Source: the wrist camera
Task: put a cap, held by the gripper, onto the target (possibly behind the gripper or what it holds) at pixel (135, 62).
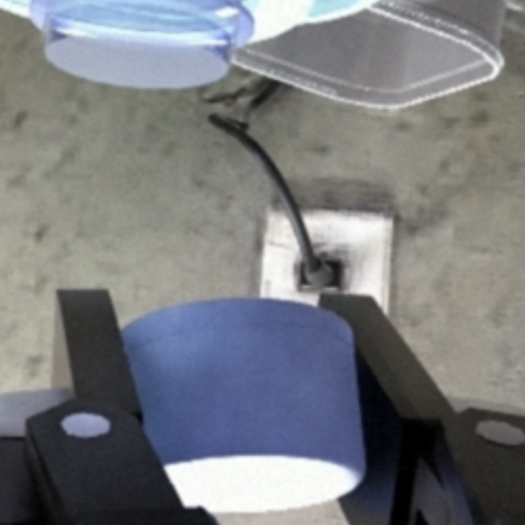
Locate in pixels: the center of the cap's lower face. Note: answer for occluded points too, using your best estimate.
(230, 341)
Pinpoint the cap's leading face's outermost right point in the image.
(351, 339)
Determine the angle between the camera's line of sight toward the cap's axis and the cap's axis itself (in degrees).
70.0°
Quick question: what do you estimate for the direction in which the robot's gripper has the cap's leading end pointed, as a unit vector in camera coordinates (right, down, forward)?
[0.01, -0.89, 0.46]
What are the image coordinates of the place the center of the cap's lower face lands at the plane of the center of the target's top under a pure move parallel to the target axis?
(254, 68)
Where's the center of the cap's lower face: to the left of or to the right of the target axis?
right
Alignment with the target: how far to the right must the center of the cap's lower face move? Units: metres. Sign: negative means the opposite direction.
-0.0157
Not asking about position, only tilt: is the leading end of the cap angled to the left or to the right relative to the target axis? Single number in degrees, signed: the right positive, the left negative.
-7.9
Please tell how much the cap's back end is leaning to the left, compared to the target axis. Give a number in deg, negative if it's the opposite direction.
-7.9
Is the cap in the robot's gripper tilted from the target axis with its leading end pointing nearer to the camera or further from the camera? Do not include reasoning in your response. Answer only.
further
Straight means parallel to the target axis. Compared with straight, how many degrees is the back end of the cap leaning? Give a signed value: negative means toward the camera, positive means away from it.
-16.1°
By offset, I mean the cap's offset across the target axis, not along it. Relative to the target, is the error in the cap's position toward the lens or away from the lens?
Toward the lens
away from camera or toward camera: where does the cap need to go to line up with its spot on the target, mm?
away from camera, 1.6 mm
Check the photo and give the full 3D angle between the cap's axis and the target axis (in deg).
17.9°
